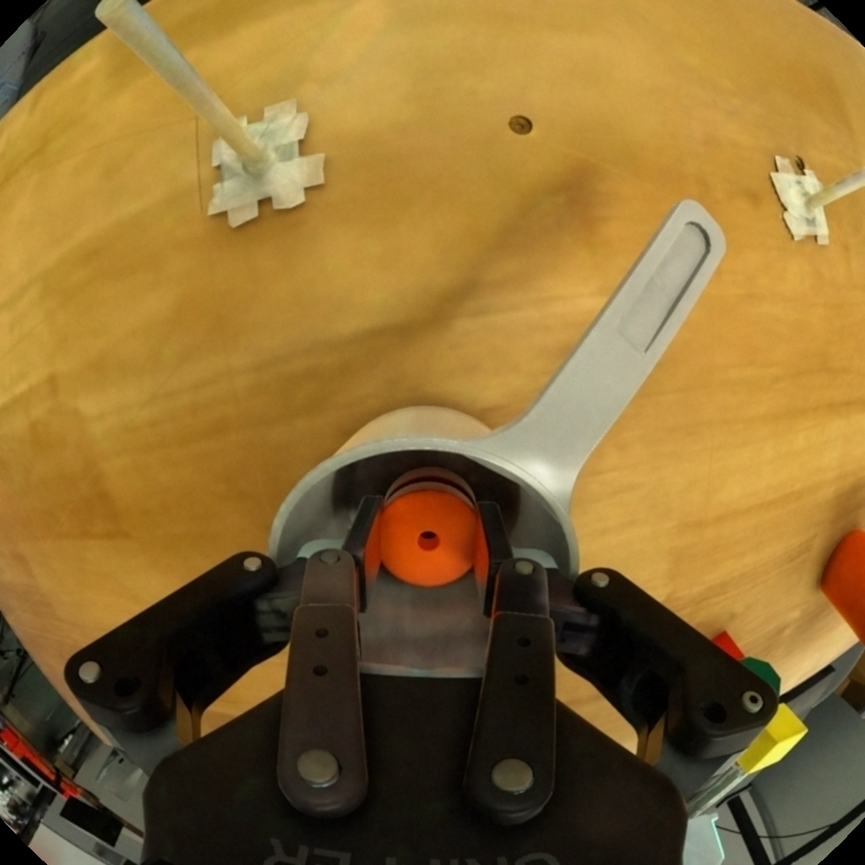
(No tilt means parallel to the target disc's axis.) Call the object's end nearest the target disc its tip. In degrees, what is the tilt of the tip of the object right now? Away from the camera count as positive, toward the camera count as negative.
+7°
